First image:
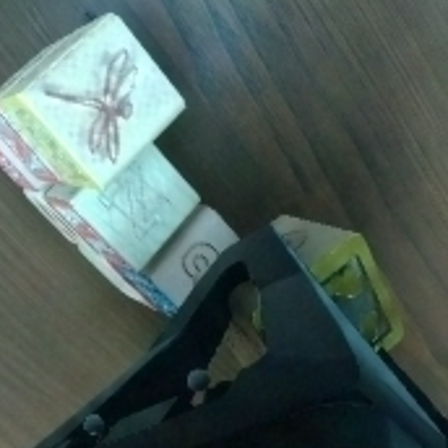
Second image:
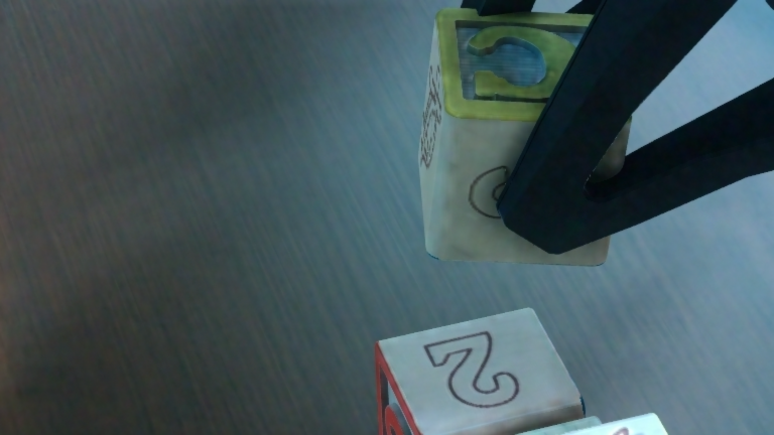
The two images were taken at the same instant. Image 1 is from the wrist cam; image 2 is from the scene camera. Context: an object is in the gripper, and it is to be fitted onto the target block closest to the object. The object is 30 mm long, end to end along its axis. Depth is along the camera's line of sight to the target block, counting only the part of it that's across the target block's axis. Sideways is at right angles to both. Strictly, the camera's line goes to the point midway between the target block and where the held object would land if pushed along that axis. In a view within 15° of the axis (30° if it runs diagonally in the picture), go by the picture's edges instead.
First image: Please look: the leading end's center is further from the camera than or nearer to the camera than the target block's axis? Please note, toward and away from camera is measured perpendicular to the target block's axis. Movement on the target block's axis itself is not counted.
nearer
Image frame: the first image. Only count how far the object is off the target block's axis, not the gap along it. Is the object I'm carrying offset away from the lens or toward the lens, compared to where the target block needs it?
It's offset toward the lens.
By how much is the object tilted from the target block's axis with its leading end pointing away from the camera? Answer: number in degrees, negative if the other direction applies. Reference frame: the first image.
6
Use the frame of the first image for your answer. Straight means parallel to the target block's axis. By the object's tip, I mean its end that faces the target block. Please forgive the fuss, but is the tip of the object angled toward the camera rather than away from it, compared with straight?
No
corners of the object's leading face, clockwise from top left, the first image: (187, 278), (286, 210), (332, 303), (244, 371)
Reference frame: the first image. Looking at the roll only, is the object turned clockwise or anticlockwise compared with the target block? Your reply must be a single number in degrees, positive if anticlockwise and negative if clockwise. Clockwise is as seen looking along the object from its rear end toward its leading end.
-14
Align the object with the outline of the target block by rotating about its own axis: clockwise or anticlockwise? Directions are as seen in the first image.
anticlockwise
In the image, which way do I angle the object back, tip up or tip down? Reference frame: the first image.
Tip down
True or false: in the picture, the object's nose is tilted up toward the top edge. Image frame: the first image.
True
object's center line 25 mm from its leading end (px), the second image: (528, 87)
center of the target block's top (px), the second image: (478, 368)
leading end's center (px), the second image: (510, 207)
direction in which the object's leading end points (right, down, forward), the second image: [-0.09, 0.78, 0.62]
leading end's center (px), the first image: (265, 292)
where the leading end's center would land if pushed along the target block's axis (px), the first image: (186, 265)
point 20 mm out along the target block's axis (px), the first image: (246, 284)
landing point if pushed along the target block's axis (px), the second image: (513, 390)
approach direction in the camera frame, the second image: [0.04, 0.80, 0.60]
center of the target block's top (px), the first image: (209, 272)
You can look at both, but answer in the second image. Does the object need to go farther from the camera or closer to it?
Farther from the camera, by 6 mm.
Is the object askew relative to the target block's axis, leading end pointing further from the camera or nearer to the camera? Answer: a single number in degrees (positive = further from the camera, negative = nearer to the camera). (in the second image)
1
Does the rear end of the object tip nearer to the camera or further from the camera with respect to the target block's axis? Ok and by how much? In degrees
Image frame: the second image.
nearer, 1°
